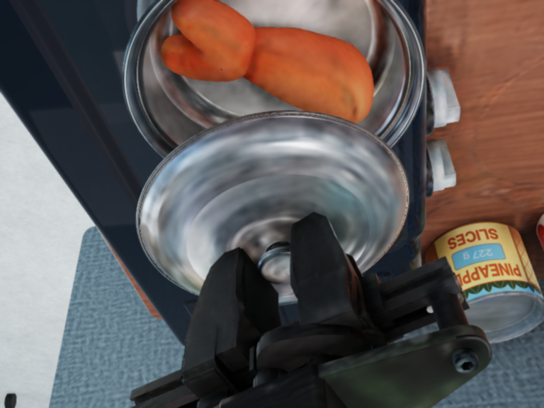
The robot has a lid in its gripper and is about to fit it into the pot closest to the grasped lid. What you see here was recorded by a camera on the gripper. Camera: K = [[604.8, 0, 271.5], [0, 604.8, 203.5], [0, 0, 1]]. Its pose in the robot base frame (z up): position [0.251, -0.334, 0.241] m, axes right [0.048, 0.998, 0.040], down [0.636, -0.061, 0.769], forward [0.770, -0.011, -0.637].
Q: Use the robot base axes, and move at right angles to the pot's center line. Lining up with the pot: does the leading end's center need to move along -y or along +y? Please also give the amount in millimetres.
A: +y, 2.5 mm
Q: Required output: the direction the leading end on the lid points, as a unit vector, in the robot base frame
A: [0.09, -0.08, -0.99]
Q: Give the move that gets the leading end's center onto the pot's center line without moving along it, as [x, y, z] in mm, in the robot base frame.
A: [-32.8, 2.5, 0.0]
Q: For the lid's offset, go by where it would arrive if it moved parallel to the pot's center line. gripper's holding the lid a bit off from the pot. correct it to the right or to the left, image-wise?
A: to the right
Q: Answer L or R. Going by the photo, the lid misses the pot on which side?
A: L
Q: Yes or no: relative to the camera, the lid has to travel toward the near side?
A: Yes
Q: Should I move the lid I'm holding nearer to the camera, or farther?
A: I should move it nearer.
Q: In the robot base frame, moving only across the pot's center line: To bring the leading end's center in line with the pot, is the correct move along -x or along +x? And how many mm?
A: -x, 32.8 mm
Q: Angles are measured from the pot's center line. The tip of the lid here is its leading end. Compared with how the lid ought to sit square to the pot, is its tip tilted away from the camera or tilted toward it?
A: Away from the camera
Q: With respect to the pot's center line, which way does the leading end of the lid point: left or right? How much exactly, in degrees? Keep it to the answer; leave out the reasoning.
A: Left, 5°
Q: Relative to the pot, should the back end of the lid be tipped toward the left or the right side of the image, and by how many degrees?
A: Toward the left side, 5 degrees
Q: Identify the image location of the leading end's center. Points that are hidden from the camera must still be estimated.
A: (274, 218)
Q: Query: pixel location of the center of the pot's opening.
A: (274, 96)
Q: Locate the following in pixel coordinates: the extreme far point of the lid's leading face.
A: (281, 298)
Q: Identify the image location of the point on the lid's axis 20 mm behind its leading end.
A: (282, 262)
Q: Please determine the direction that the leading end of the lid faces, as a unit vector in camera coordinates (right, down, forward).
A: [-0.12, -0.70, 0.70]
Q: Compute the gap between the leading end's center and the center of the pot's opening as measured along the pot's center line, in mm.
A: 26.5 mm
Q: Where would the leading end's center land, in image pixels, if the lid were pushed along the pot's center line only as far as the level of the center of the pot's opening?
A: (271, 163)
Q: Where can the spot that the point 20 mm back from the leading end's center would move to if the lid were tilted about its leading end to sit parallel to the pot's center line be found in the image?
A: (277, 266)
